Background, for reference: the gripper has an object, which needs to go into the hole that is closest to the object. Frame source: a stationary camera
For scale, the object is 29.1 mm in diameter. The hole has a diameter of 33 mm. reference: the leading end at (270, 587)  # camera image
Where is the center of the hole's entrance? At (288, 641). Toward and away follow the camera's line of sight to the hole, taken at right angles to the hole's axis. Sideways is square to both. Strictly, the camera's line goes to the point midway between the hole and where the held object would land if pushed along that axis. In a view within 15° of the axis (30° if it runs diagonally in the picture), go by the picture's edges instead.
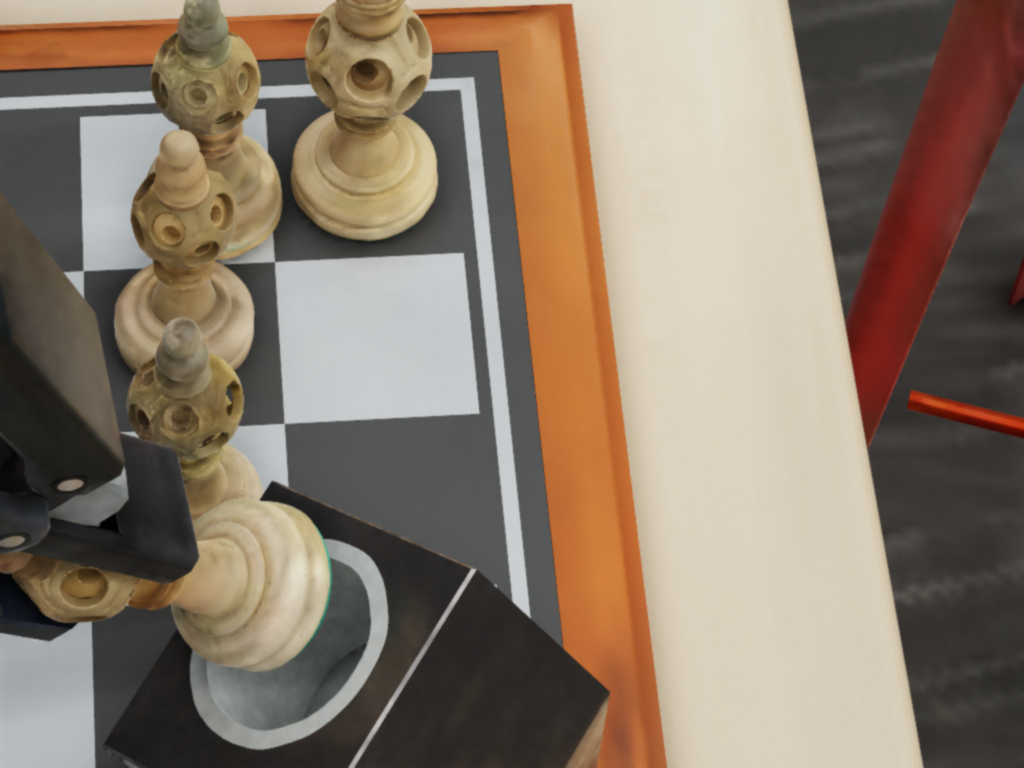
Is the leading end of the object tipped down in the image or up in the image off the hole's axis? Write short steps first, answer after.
Leading end at (270, 587)
10 mm back along its center line: (230, 579)
If it were straight, that would be at (238, 561)
The difference has a component of 19.7 px down in the image
At about 5.97 px/mm, that's 19.7 / 5.97 = 3.3 mm
Its tail end leans asin(3.3 / 10) = 19° that way, so its leading end points up in the image
Answer: Up
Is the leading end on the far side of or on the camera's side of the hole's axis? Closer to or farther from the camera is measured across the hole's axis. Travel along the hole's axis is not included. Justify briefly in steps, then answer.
Leading end at (270, 587), hole at (288, 641)
Gap along the axis ≈ 6.4 mm
Pushed straight in, it lands at (291, 604)
Its miss has a component of 21.0 px away from the camera
Scale that way ≈ 4.21 px/mm
Offset = 21.0 / 4.21 = 5.0 mm
Answer: Far side
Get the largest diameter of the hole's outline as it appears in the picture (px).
194 px
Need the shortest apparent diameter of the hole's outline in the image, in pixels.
139 px
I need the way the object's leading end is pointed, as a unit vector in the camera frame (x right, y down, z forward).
[0.62, 0.18, 0.76]
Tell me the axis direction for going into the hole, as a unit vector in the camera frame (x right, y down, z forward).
[0.49, 0.49, 0.72]
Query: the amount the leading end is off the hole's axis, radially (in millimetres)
7.2 mm
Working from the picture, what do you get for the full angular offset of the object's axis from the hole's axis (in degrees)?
20 degrees
